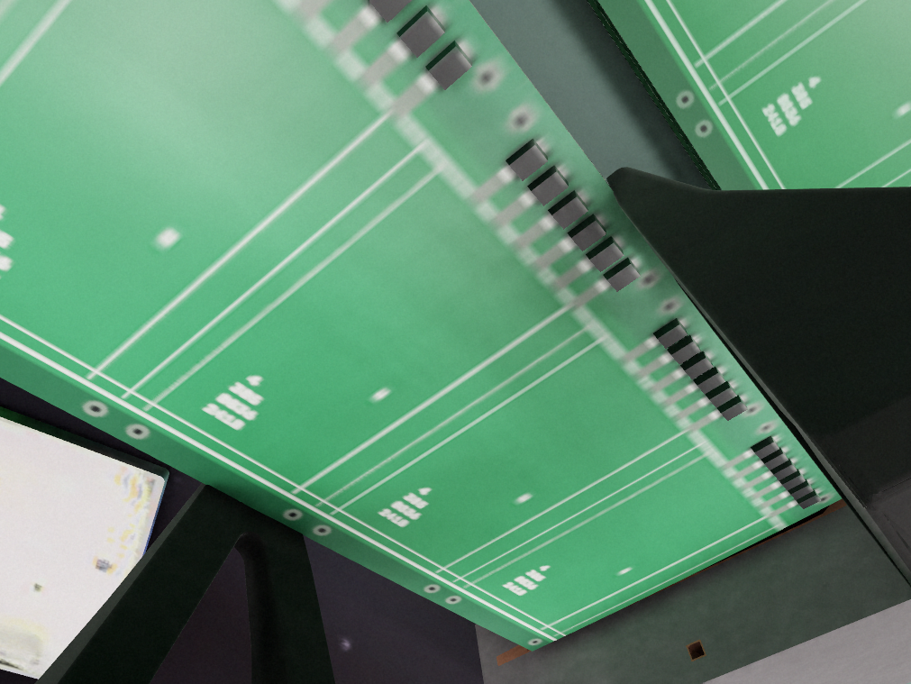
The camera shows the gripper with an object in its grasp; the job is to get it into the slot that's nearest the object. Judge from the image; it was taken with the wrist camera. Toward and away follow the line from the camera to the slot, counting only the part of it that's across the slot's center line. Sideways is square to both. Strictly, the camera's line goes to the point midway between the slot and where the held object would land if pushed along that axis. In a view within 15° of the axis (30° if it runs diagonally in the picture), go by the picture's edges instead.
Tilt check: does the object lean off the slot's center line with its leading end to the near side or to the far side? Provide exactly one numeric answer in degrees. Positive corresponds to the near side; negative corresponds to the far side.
0.9
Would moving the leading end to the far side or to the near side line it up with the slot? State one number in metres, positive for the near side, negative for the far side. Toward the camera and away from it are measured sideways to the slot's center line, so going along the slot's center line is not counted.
-0.0029
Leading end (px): [674, 578]
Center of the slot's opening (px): [667, 576]
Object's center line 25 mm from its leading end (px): [620, 536]
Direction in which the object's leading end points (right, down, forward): [0.63, 0.54, 0.56]
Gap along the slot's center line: 0.0022 m
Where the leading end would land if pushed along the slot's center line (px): [678, 582]
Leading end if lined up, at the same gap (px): [663, 573]
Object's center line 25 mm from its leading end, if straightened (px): [621, 538]
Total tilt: 0.9°
